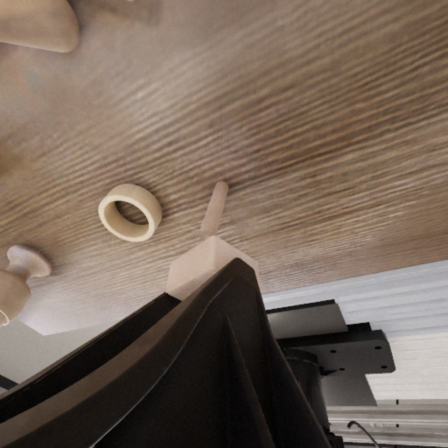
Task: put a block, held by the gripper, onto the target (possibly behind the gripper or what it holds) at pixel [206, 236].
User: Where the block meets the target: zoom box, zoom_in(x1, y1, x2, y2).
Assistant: zoom_in(130, 180, 290, 340)
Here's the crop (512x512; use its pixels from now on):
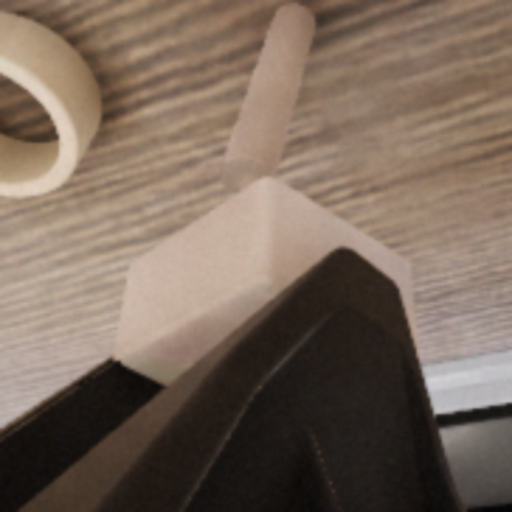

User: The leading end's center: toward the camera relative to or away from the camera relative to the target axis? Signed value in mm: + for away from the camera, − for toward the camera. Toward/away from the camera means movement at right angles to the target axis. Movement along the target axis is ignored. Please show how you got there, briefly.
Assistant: Leading end at [269, 264], target at [246, 178]
Gap along the axis ≈ 14.3 mm
Pushed straight on, it lands at [285, 197]
Its miss has a component of 8.4 px away from the camera
Scale that way ≈ 4.66 px/mm
Offset = 8.4 / 4.66 = 1.8 mm
Final answer: +1.8

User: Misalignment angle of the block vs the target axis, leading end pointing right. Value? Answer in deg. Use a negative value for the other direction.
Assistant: -10

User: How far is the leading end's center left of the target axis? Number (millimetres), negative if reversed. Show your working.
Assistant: Leading end at [269, 264], target at [246, 178]
Gap along the axis ≈ 14.3 mm
Pushed straight on, it lands at [285, 197]
Its miss has a component of 42.9 px right
Scale that way ≈ 6.4 px/mm
Offset = 42.9 / 6.4 = 6.7 mm
Final answer: -6.7

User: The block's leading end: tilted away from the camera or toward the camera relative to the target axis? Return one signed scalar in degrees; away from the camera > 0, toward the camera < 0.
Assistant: -8

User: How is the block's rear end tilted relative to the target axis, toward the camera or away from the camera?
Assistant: away

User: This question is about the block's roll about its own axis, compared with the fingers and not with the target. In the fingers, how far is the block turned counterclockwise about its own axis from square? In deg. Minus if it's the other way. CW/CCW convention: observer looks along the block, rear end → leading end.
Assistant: +7
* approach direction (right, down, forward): [0.15, -0.61, 0.78]
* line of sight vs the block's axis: 57 degrees
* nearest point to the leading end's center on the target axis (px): [226, 244]
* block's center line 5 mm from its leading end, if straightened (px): [263, 290]
